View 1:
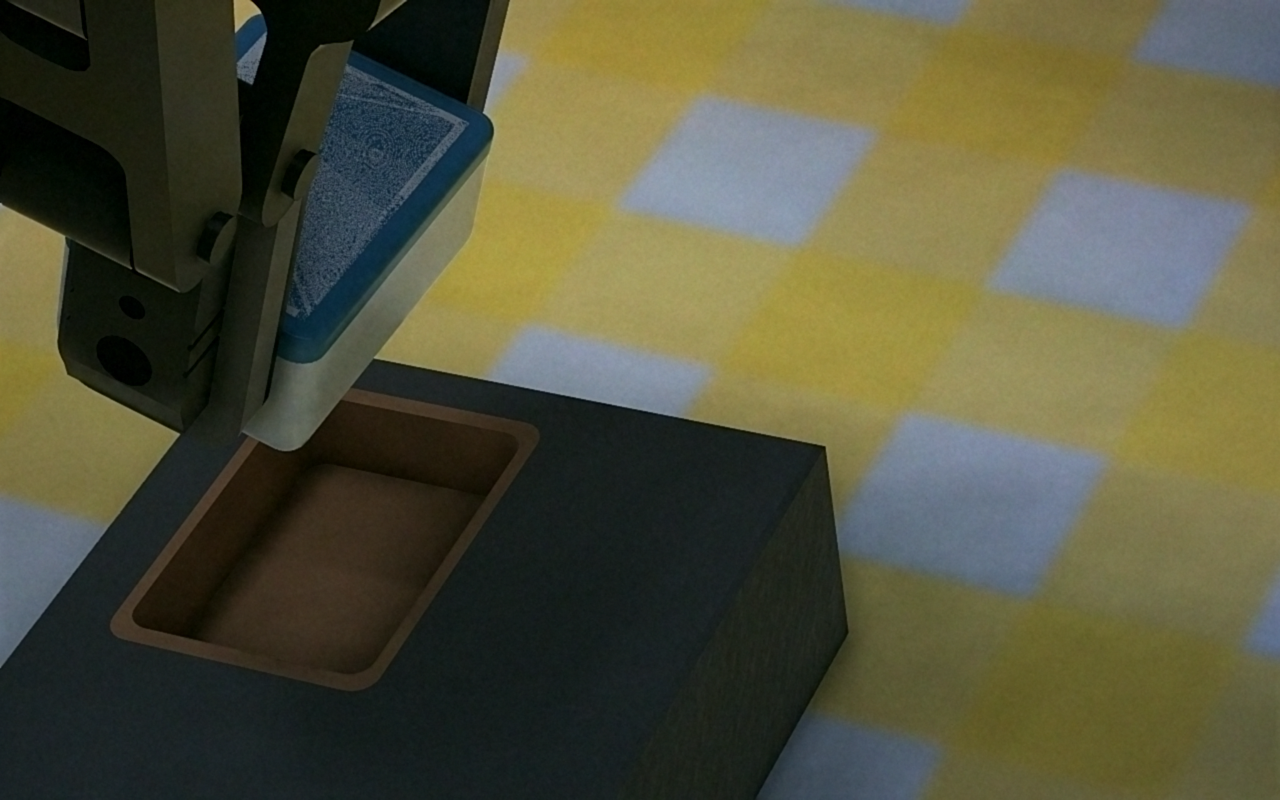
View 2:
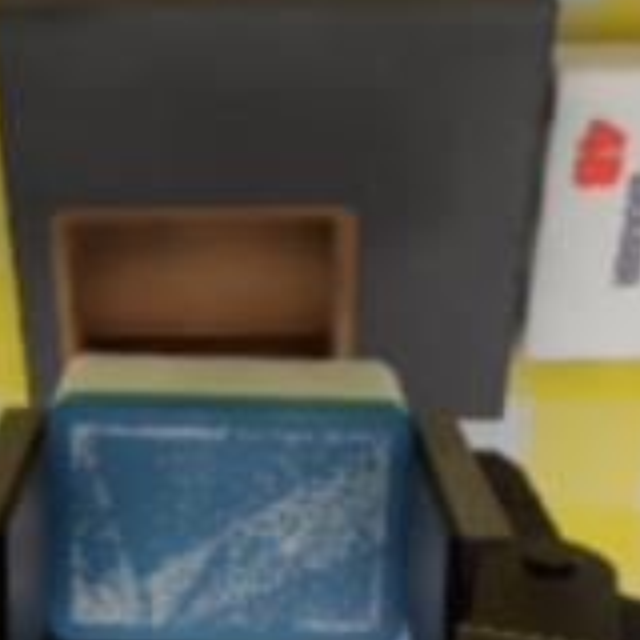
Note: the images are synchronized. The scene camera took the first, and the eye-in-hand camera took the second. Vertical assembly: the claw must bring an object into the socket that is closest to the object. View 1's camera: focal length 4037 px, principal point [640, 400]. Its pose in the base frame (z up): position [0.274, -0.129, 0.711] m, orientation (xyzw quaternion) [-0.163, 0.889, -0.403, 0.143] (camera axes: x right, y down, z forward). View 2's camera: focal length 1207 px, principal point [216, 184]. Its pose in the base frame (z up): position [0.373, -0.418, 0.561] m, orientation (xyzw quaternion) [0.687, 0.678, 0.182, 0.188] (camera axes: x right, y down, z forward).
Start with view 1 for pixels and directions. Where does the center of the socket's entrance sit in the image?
[328, 528]
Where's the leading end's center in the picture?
[266, 290]
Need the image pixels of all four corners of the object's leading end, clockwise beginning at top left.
[243, 127], [474, 239], [291, 466], [49, 344]
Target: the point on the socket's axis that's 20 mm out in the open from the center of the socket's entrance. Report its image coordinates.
[298, 398]
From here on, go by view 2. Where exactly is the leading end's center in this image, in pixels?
[228, 461]
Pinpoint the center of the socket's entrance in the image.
[205, 300]
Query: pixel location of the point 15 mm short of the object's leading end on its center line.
[227, 514]
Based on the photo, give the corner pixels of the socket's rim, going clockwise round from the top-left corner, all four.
[63, 218], [342, 215], [335, 375], [78, 378]
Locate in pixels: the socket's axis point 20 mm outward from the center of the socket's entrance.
[203, 380]
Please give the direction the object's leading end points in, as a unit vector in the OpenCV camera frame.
[0.02, -0.20, 0.98]
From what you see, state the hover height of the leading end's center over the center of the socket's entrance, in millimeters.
39.0 mm
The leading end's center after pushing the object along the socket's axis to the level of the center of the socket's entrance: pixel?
[227, 291]
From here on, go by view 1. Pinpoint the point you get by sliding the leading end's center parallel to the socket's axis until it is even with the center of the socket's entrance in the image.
[327, 551]
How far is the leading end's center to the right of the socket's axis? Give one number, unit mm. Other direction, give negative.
-0.7
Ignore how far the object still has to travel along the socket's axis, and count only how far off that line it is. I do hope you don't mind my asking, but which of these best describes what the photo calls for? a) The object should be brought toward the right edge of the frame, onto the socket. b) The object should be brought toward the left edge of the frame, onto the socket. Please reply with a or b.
a
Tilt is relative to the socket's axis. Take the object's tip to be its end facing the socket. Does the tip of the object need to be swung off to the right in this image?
Yes.
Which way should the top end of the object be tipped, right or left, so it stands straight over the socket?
It should be tipped left.
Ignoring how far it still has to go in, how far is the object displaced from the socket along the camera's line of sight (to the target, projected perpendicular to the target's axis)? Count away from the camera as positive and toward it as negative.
-3.9 mm
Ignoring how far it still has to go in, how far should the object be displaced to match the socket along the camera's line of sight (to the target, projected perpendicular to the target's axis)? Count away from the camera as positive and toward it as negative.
+3.9 mm
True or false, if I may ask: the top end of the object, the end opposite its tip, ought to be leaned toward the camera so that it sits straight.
False
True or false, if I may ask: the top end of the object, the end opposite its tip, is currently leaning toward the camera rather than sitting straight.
True
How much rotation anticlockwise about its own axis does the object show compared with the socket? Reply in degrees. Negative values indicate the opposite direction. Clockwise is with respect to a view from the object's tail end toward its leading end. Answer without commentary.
-2
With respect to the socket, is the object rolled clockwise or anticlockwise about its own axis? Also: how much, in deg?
Clockwise, 2°
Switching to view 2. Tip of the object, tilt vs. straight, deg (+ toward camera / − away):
-19°
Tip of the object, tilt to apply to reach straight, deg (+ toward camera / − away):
19°
